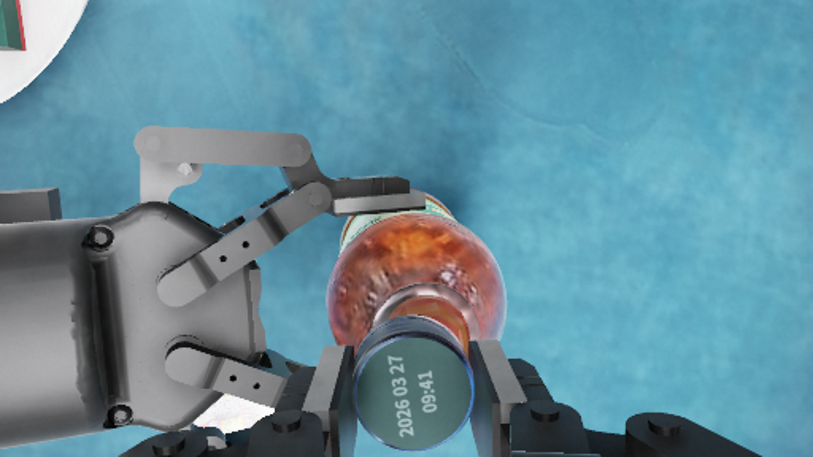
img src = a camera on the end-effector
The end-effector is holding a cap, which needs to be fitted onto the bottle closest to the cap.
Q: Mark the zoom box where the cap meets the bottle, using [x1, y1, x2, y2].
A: [260, 247, 470, 457]
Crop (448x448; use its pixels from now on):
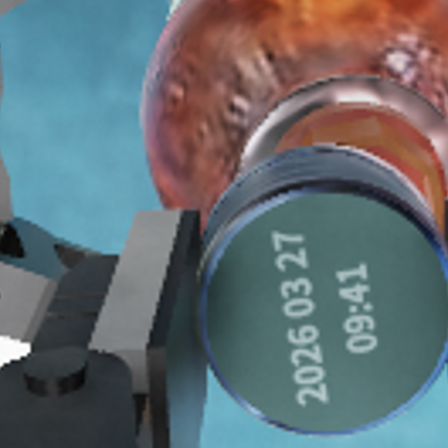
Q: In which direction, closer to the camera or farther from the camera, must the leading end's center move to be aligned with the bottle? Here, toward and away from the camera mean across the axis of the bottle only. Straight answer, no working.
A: Farther
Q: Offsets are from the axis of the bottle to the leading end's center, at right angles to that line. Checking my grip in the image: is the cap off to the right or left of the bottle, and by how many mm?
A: Left, 6.1 mm
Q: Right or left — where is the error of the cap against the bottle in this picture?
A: Left
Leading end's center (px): [321, 264]
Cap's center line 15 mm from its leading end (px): [328, 311]
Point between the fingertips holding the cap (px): [326, 310]
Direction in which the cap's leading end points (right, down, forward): [-0.04, -0.10, 0.99]
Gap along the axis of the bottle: 20.7 mm
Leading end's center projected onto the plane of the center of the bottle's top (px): [313, 210]
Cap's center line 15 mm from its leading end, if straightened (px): [328, 314]
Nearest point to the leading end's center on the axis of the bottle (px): [377, 275]
